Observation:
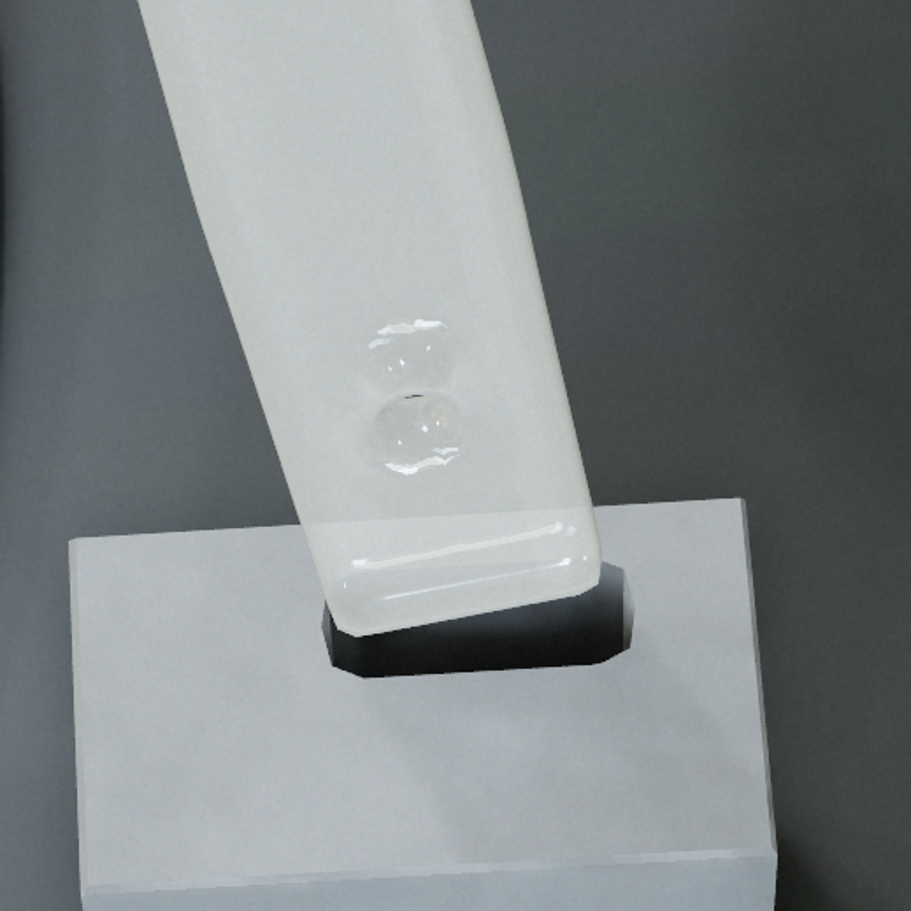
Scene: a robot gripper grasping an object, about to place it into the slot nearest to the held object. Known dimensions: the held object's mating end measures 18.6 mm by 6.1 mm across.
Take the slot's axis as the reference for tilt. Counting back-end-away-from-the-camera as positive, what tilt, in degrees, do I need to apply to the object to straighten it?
-11 degrees
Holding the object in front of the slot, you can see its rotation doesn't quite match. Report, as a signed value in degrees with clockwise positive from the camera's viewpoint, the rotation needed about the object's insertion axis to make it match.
+4 degrees
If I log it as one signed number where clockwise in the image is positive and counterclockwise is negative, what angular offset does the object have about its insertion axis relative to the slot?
-4°
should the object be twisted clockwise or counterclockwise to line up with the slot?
clockwise
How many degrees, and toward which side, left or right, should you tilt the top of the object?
9 degrees, right
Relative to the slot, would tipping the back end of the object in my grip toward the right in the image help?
Yes
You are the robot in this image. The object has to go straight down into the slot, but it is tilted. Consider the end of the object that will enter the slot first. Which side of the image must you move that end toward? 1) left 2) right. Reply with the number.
1
